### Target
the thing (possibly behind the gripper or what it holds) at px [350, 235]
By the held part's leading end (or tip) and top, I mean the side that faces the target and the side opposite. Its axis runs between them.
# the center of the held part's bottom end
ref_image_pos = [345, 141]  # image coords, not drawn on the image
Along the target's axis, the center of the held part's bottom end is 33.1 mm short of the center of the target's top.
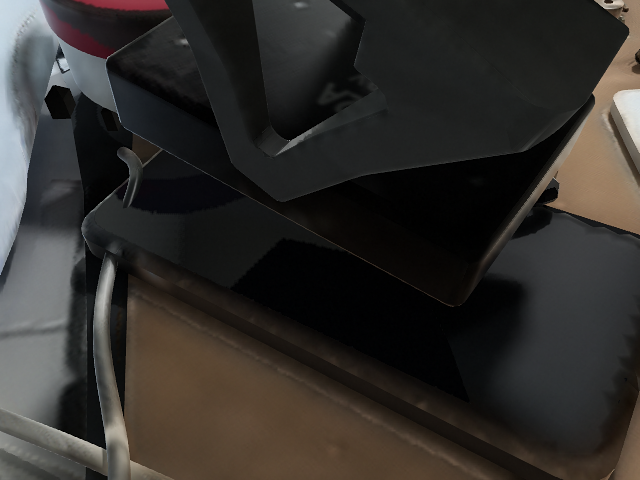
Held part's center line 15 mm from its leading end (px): [350, 93]
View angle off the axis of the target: 45°
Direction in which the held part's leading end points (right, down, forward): [-0.05, 0.61, 0.79]
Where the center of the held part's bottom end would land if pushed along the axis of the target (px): [349, 236]
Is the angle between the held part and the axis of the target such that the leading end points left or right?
Left
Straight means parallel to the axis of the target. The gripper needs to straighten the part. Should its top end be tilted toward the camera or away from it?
away
